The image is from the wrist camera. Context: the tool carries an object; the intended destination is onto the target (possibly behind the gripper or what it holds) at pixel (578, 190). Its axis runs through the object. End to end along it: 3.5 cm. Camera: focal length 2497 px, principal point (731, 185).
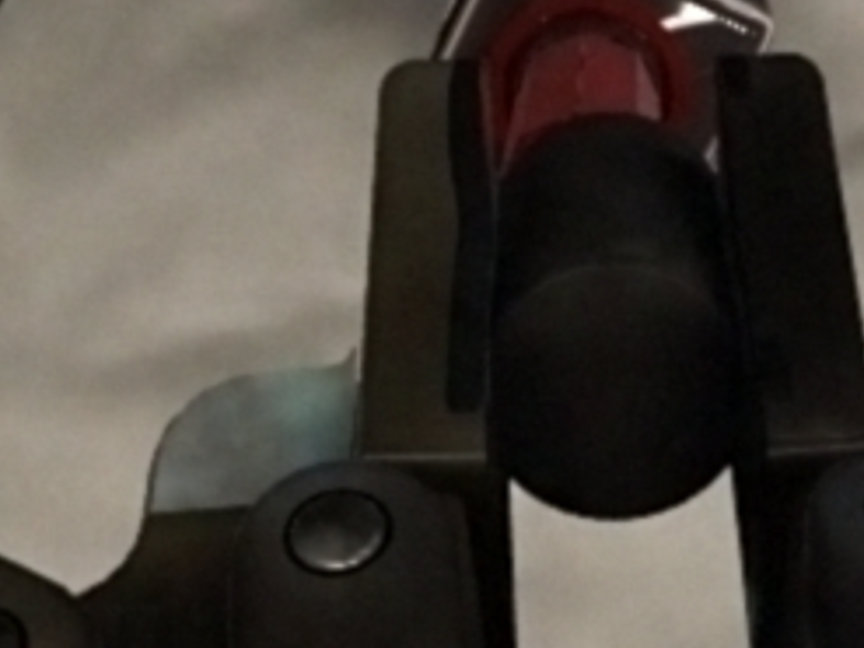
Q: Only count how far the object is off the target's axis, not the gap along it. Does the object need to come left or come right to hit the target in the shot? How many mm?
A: Left, 2.5 mm
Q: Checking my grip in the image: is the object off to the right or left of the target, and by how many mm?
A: Right, 2.5 mm
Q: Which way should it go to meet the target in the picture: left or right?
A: Left
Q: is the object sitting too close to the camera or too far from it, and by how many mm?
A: too close to the camera, 2.1 mm
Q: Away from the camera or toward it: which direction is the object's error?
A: Toward the camera.
